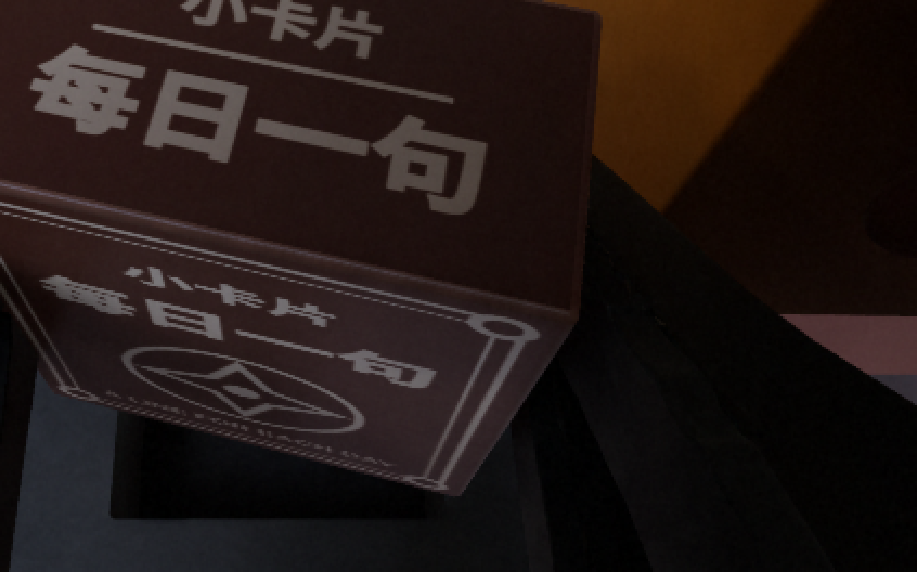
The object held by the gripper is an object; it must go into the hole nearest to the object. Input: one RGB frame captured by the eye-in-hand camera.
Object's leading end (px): (274, 337)
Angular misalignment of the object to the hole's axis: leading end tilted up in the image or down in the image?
Up
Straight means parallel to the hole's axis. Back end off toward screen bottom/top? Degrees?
Toward screen bottom, 2.0°
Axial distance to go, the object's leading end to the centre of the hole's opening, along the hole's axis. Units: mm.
Unclear from nearly end-on: about 36 to 55 mm. A side view would help.
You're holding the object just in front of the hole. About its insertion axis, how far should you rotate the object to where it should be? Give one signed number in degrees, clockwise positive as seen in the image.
-13.2°
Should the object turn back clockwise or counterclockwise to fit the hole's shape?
counterclockwise
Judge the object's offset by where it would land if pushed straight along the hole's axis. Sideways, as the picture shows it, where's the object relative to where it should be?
Too far right
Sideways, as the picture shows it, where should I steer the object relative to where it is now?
Further left
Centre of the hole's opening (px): (277, 420)
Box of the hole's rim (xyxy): [108, 329, 446, 518]
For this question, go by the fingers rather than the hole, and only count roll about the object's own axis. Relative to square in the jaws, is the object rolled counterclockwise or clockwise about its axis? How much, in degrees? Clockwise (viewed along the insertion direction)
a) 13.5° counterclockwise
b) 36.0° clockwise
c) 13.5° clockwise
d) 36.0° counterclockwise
c
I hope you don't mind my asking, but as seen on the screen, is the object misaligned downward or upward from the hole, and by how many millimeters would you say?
Downward, 4.5 mm
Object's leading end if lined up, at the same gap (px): (266, 291)
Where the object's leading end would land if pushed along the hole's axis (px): (283, 456)
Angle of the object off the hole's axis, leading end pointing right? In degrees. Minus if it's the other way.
-0.6
